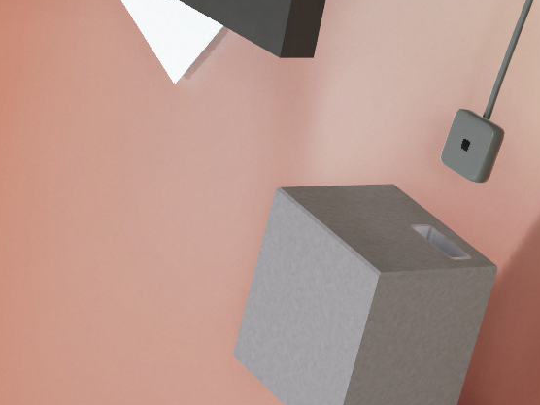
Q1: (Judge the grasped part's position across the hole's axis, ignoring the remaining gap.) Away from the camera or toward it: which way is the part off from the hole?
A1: toward
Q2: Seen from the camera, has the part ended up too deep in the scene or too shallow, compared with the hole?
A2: Too shallow
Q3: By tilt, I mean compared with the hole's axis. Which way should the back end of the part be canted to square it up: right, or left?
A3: It should be canted left.
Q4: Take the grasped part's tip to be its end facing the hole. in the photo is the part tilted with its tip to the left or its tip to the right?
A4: left
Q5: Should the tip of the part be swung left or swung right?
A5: It should be swung right.
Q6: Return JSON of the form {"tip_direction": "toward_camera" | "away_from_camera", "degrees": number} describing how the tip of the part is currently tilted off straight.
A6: {"tip_direction": "toward_camera", "degrees": 6.9}
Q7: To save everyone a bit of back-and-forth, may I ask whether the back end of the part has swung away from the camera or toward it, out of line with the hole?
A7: Away
